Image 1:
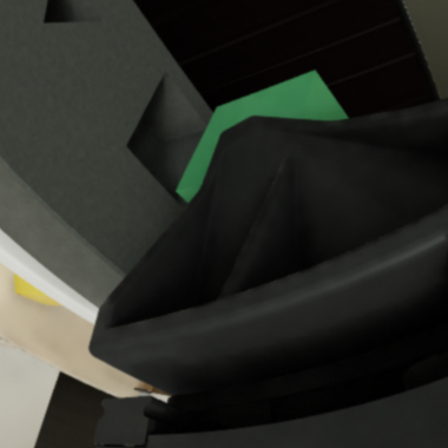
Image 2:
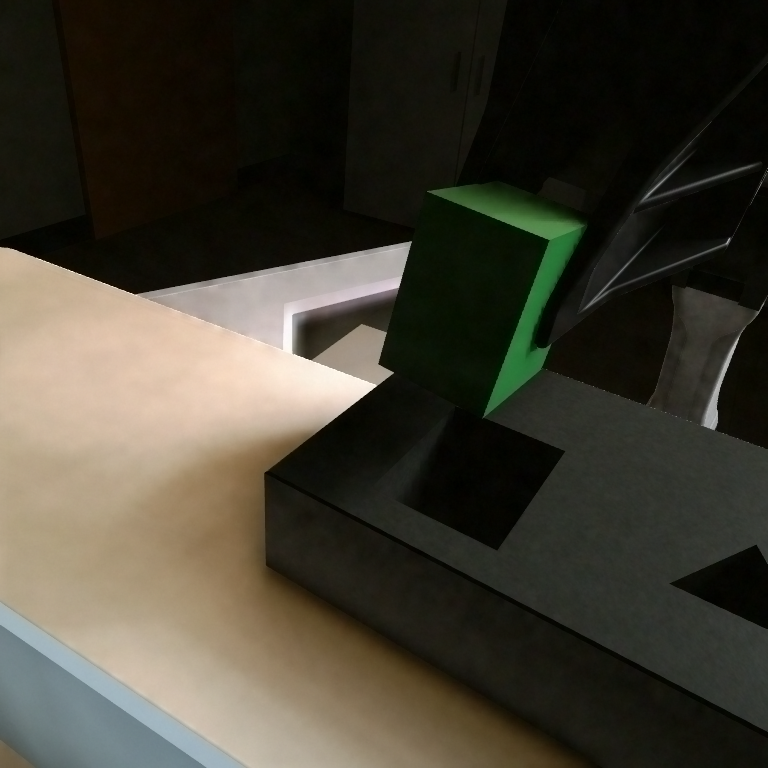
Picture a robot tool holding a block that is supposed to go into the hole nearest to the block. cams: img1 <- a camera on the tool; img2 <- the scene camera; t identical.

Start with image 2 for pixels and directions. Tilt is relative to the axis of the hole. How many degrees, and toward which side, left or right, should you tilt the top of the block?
8.2 degrees, left
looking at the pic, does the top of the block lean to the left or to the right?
right
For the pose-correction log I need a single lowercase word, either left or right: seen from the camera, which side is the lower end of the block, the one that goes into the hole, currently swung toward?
left
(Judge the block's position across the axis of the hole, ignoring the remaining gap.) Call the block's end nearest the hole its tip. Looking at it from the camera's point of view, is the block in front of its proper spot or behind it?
behind
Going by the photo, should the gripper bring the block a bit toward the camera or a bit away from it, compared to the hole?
A bit toward the camera, 15.4 mm.
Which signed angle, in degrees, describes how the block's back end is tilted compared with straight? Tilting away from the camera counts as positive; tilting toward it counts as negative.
+5.1°
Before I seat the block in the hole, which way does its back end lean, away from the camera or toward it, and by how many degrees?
Away from the camera, by 5.1 degrees.
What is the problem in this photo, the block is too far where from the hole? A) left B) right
A
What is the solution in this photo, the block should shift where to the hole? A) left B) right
B
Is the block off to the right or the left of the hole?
It's off to the left.
